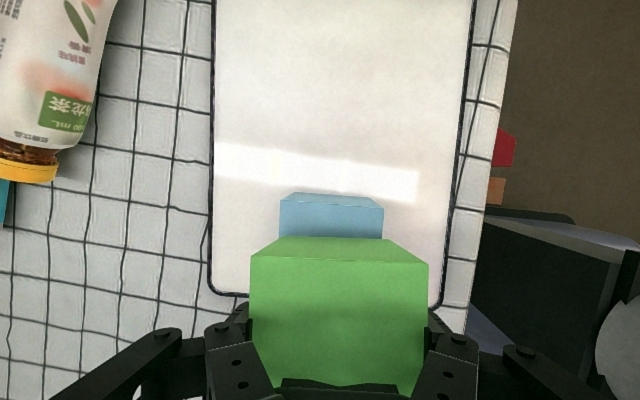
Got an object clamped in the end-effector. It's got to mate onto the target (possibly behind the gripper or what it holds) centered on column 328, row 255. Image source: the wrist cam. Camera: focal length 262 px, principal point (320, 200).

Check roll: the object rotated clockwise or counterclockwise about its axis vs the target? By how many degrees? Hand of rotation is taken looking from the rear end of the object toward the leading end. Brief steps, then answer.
Across its leading end, its midline runs from (281, 287) to (388, 292)
Matched to the target, that would run from (281, 284) to (388, 295)
So it's rolled about 3° counterclockwise
Answer: counterclockwise, 3 degrees

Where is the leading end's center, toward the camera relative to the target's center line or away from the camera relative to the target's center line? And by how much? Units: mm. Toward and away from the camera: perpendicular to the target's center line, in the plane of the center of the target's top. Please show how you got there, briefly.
Leading end at (334, 289), target at (328, 255)
Gap along the axis ≈ 5.3 mm
Pushed straight on, it lands at (334, 286)
Its miss has a component of 31.2 px away from the camera
Scale that way ≈ 1.42 px/mm
Offset = 31.2 / 1.42 = 22.0 mm
Answer: away, 22.0 mm

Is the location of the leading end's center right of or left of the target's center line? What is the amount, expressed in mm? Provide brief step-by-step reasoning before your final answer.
Leading end at (334, 289), target at (328, 255)
Gap along the axis ≈ 5.3 mm
Pushed straight on, it lands at (334, 286)
Its miss has a component of 5.3 px right
Scale that way ≈ 1.47 px/mm
Offset = 5.3 / 1.47 = 3.6 mm
Answer: right, 3.6 mm

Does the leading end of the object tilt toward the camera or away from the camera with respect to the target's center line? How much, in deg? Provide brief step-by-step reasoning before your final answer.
Leading end at (334, 289)
50 mm back along its center line: (335, 324)
If it were straight, that would be at (336, 336)
The difference has a component of 12.2 px toward the camera
At about 1.98 px/mm, that's 12.2 / 1.98 = 6.2 mm
Its rear end leans asin(6.2 / 50) = 7° that way, so its leading end points away from the camera
Answer: away, 7 degrees
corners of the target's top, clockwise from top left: (279, 198), (386, 207), (375, 309), (273, 300)
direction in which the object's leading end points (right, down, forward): [0.05, 0.02, 1.00]
